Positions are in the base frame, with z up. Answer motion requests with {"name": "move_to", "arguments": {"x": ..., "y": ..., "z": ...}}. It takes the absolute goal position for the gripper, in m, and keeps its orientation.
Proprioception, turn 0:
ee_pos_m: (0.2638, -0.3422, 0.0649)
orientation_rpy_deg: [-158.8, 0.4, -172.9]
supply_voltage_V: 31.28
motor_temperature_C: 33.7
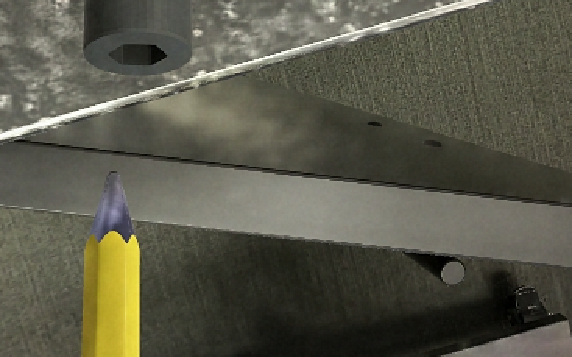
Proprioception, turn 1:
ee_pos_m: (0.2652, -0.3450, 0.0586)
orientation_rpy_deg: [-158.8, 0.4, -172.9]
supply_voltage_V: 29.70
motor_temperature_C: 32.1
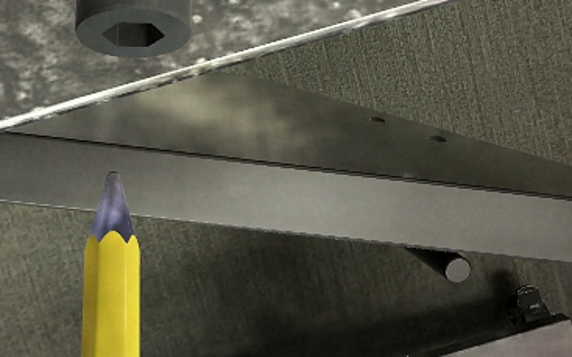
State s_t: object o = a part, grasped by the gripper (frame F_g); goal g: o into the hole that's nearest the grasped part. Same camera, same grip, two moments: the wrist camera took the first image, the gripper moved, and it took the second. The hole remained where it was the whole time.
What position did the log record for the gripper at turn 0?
(0.2638, -0.3422, 0.0649)
